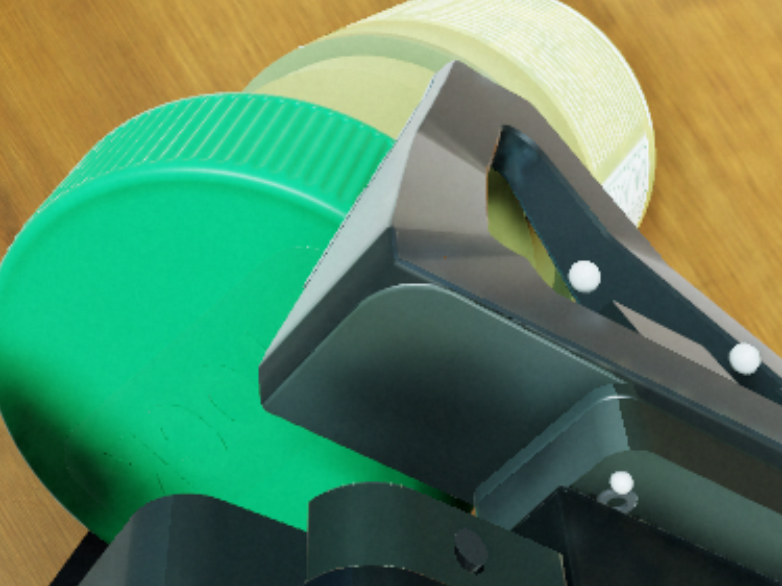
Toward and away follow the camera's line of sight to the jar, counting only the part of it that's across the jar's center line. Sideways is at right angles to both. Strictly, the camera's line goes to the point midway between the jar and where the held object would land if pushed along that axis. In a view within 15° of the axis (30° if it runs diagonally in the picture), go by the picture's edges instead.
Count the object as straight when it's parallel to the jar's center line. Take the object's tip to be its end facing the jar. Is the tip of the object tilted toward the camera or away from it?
away
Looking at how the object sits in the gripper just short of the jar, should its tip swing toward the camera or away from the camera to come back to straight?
Its tip should swing 2° toward the camera.
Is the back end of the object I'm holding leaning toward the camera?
Yes.
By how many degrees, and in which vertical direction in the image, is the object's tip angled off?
15° up
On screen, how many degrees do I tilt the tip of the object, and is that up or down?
15°, down
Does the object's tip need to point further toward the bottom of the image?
Yes
